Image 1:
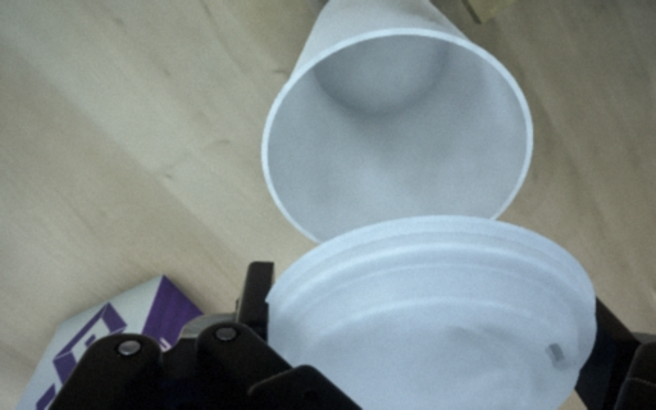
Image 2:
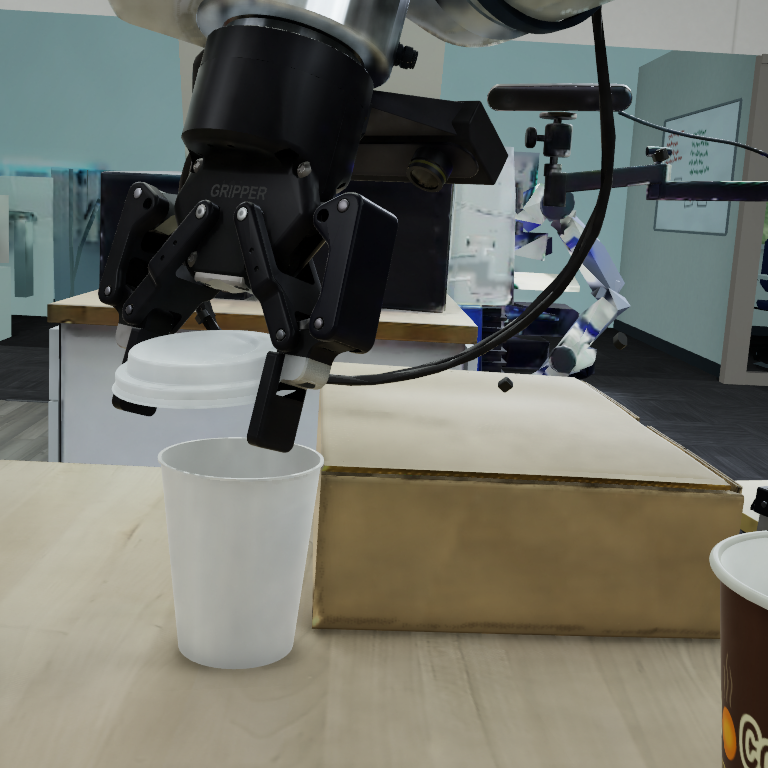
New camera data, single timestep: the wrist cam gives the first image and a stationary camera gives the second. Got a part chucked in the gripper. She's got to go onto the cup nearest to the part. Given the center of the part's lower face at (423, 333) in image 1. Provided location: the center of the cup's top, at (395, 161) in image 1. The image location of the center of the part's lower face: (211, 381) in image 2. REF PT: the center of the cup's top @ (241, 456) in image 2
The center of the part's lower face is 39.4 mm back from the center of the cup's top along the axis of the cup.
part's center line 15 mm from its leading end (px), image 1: (430, 387)
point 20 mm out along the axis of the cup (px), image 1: (402, 202)
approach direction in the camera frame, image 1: [0.01, -0.58, 0.81]
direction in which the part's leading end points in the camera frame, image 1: [0.02, -0.67, 0.74]
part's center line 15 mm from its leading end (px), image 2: (209, 347)
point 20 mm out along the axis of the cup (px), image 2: (243, 414)
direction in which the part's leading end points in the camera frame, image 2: [0.01, 0.96, 0.26]
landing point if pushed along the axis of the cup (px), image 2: (209, 469)
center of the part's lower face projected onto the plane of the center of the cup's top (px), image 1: (407, 236)

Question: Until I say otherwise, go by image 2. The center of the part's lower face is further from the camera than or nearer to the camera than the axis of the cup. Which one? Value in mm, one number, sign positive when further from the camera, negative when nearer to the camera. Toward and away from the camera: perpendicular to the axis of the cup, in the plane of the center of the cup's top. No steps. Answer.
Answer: -23.8

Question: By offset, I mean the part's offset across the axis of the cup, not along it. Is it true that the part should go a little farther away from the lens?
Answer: Yes

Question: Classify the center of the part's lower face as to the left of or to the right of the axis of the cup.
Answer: left

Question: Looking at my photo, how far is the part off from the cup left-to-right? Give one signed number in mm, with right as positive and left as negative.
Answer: -14.5 mm

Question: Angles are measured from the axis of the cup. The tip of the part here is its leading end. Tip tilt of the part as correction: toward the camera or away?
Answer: As correction, the tip should be tilted 4.7° toward the camera.

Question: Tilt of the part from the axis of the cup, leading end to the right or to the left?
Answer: right

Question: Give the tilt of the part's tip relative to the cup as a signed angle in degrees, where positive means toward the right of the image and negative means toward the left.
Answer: +4.6°
